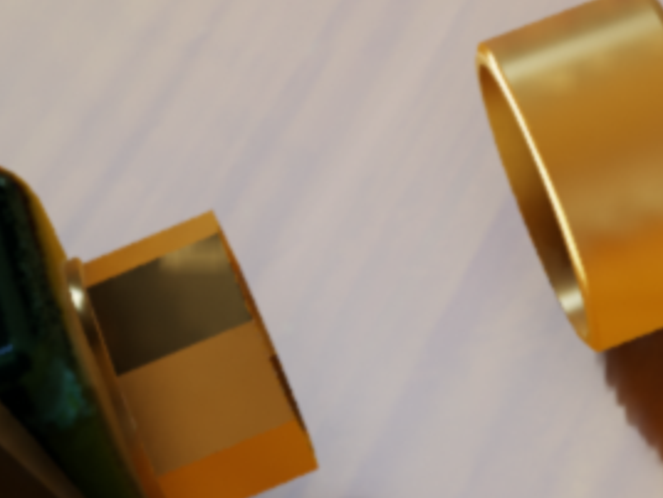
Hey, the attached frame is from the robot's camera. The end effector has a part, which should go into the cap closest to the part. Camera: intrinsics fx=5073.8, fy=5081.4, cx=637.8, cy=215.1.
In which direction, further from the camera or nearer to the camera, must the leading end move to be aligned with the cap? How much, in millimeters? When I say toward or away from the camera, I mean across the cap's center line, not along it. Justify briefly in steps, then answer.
Leading end at (269, 337), cap at (532, 199)
Gap along the axis ≈ 27.3 mm
Pushed straight in, it lands at (549, 229)
Its miss has a component of 4.8 px nearer to the camera
Scale that way ≈ 1.17 px/mm
Offset = 4.8 / 1.17 = 4.1 mm
Answer: 4.1 mm further
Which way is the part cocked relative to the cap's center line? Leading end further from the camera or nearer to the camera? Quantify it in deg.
4° nearer
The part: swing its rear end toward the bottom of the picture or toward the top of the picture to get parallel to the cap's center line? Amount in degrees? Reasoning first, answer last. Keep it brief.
Leading end at (269, 337)
20 mm back along its center line: (62, 417)
If it were straight, that would be at (61, 417)
The difference has a component of 0.2 px toward the bottom of the picture
At about 11.1 px/mm, that's 0.2 / 11.1 = 0.0 mm
Its rear end leans asin(0.0 / 20) = 0° that way
Answer: 0°
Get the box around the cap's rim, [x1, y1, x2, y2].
[479, 63, 587, 336]
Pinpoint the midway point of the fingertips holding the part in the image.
(25, 433)
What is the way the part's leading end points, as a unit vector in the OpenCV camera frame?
[0.93, -0.36, 0.05]
